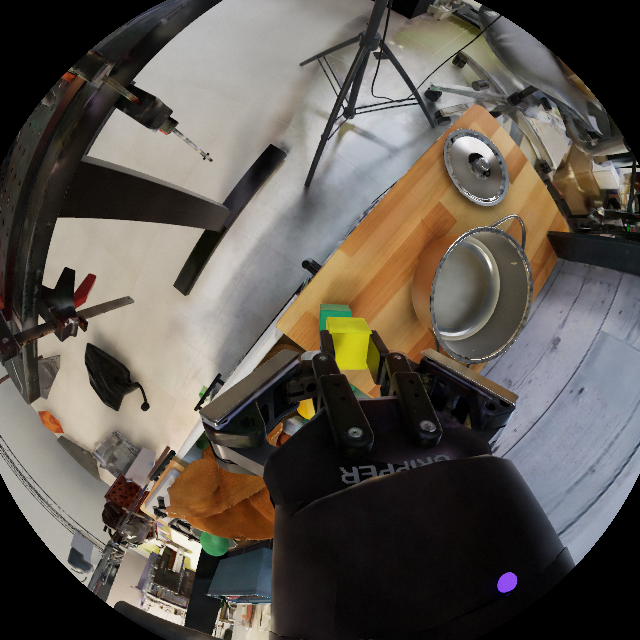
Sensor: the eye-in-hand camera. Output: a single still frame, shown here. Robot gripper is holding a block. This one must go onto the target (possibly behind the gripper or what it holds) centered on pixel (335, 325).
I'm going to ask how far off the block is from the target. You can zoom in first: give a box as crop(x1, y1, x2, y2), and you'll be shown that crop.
crop(290, 270, 390, 370)
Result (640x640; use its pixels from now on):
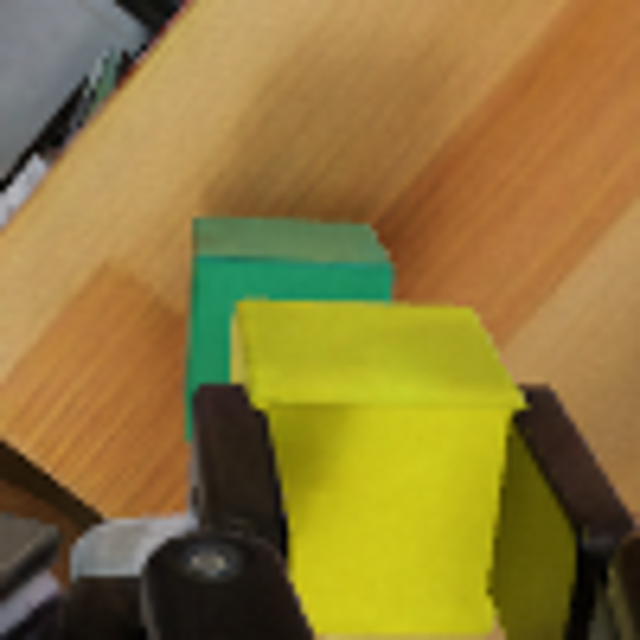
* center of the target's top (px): (288, 357)
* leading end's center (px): (345, 411)
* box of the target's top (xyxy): [184, 256, 395, 454]
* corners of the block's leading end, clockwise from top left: (234, 295), (474, 304), (447, 517), (220, 513)
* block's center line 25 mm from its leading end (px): (374, 506)
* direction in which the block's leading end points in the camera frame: [-0.04, -0.36, 0.93]
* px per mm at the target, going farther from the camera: 6.5
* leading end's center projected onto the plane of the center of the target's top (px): (319, 329)
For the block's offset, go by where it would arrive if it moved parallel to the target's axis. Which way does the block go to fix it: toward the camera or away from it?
Away from the camera, 3.0 mm.
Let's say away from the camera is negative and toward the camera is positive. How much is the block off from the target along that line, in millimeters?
+3.0 mm
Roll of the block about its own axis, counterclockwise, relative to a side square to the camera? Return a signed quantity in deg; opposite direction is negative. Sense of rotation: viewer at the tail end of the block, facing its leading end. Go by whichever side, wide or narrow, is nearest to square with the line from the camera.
-20
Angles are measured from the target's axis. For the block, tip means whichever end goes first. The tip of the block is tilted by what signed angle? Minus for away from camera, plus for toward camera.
+6°
